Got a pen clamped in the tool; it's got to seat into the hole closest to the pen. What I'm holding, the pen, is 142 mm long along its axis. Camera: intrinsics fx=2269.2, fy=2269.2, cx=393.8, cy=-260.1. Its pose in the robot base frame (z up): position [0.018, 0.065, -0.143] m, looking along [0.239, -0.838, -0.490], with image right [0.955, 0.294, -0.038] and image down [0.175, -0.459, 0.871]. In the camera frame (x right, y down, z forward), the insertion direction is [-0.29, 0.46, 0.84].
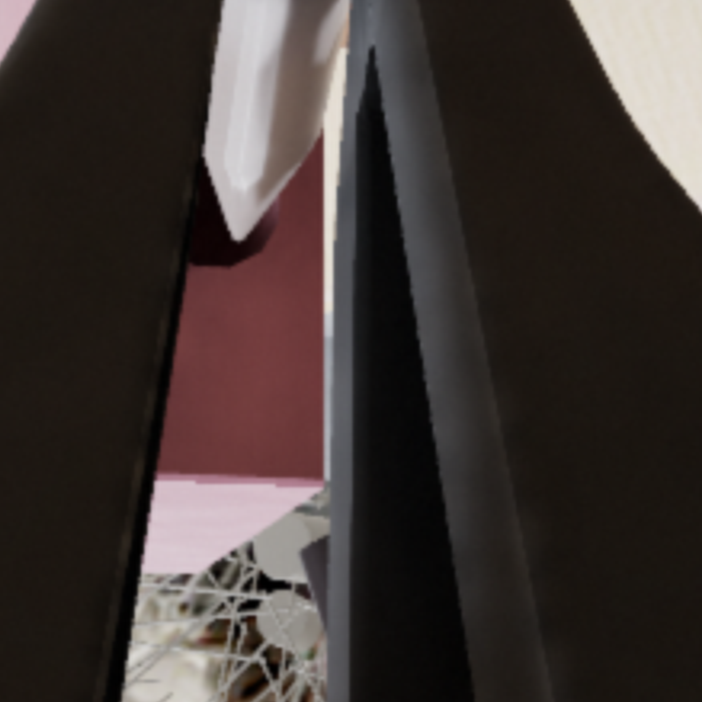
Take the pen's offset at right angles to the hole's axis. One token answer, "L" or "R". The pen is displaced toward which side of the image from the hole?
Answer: L
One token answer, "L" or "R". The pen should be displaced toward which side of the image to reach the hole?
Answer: R
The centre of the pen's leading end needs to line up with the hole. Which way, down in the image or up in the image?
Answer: up
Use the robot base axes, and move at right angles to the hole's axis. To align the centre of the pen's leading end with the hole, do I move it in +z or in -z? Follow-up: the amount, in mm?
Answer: 7.2 mm -z
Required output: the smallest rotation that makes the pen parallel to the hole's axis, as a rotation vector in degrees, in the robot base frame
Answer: [10, 0, -10]
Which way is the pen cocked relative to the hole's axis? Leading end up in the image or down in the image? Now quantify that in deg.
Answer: 10.0 deg down
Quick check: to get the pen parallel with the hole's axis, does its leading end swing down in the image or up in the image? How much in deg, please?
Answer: 10.0 deg up
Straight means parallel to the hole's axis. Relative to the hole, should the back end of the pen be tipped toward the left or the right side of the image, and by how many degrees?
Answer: Toward the right side, 9.4 degrees
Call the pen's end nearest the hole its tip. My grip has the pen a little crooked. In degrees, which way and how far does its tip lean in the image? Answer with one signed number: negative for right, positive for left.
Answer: -9.4°
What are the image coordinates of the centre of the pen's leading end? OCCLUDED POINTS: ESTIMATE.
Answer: x=238, y=234
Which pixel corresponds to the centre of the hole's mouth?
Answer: x=212, y=198
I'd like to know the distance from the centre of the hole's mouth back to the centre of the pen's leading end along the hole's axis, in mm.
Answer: 15.1
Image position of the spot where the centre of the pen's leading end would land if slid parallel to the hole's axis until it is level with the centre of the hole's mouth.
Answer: x=189, y=291
